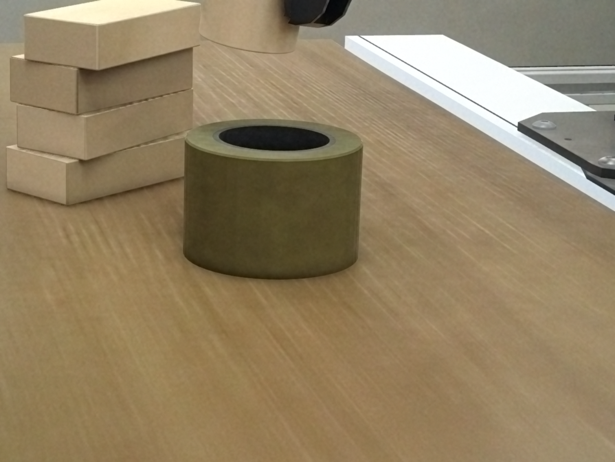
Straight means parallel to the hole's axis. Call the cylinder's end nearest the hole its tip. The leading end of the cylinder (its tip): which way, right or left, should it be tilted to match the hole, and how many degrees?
Right, 8°
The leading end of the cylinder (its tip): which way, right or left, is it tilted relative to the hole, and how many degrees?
Left, 8°
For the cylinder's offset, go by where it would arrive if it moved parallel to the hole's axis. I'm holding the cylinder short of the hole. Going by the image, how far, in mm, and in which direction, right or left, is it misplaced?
9 mm, left
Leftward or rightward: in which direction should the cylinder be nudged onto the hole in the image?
Rightward
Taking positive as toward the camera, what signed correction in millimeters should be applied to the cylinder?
+5 mm
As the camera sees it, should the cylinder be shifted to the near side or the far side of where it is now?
the near side
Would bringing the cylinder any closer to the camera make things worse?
No
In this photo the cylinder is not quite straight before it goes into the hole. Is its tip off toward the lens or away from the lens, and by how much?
Away from the lens, 2°
